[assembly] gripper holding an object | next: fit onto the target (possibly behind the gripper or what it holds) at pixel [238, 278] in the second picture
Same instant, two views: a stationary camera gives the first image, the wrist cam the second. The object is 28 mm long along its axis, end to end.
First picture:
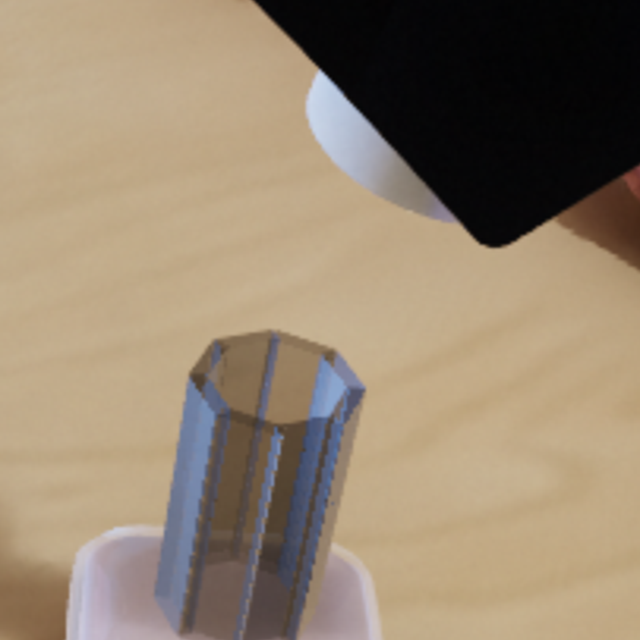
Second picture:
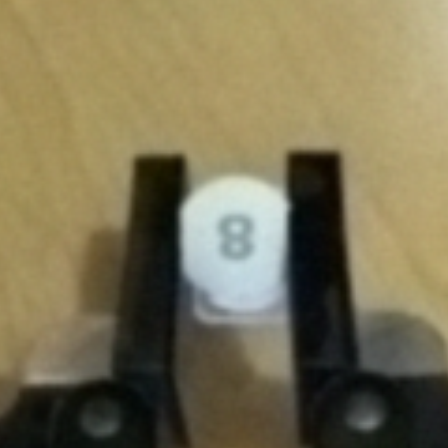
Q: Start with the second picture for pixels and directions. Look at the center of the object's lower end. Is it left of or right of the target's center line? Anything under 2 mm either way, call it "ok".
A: Right
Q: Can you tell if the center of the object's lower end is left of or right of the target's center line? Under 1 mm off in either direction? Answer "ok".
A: Right
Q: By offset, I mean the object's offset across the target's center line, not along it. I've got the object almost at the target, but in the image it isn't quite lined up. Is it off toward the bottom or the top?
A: top
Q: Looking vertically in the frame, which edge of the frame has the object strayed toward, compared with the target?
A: The top edge
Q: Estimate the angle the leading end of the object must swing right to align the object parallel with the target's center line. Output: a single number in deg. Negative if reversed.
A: +3
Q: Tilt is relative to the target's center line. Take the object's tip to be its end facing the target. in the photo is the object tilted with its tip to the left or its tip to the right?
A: left
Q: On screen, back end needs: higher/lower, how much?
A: Lower, 12°
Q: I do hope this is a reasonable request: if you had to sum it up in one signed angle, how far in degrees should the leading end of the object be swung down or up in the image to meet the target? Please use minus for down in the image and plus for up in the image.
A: +12°
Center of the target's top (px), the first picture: [276, 381]
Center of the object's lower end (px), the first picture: [428, 143]
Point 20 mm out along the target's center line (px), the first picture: [317, 158]
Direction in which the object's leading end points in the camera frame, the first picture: [-0.23, 0.66, 0.72]
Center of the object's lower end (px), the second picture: [243, 256]
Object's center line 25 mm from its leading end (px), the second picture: [236, 239]
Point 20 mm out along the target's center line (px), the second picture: [226, 295]
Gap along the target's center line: 24.1 mm
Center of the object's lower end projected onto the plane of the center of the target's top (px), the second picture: [256, 241]
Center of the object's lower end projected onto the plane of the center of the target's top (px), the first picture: [368, 417]
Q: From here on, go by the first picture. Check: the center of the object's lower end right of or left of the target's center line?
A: Right
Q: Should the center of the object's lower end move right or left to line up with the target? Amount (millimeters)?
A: Left, 7.3 mm
